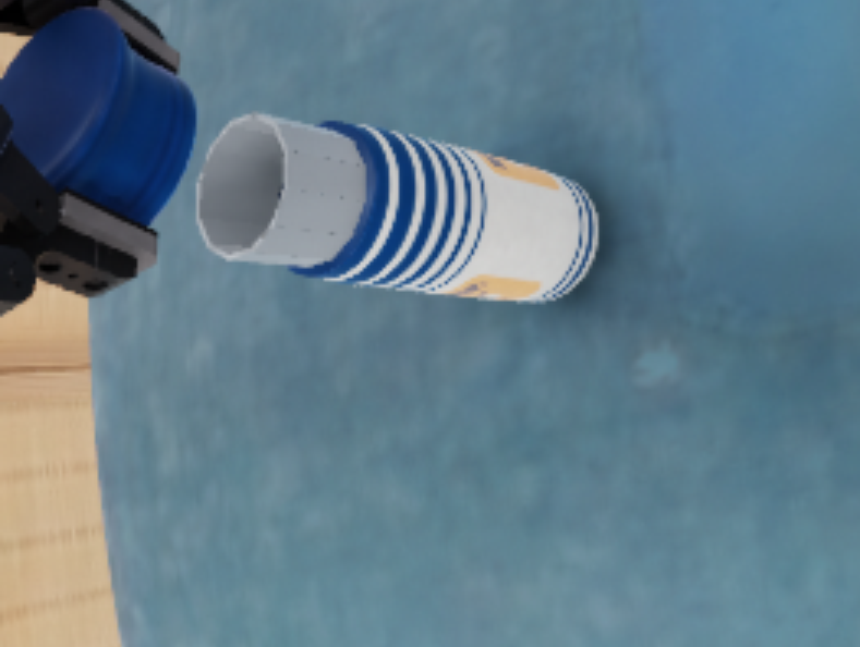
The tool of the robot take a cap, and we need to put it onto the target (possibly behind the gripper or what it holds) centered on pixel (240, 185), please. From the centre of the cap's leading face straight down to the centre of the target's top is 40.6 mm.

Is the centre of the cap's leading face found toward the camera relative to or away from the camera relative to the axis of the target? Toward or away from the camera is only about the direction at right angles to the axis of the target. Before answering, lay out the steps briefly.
Leading end at [130, 159], target at [240, 185]
Gap along the axis ≈ 40.6 mm
Pushed straight on, it lands at [235, 175]
Its miss has a component of 7.0 px away from the camera
Scale that way ≈ 2.16 px/mm
Offset = 7.0 / 2.16 = 3.2 mm
=> Away

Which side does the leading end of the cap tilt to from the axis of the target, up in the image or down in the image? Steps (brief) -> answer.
Leading end at [130, 159]
30 mm back along its center line: [59, 113]
If it were straight, that would be at [43, 146]
The difference has a component of 35.2 px up in the image
At about 4.39 px/mm, that's 35.2 / 4.39 = 8.0 mm
Its tail end leans asin(8.0 / 30) = 15° that way, so its leading end points down in the image
=> Down

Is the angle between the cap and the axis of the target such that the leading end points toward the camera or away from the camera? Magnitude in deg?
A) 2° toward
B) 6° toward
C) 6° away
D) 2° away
C

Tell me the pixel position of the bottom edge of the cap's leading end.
[96, 248]

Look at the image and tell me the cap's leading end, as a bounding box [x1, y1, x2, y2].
[68, 73, 197, 248]

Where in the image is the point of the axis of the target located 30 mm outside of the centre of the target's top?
[164, 174]

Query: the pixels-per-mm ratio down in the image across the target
3.7
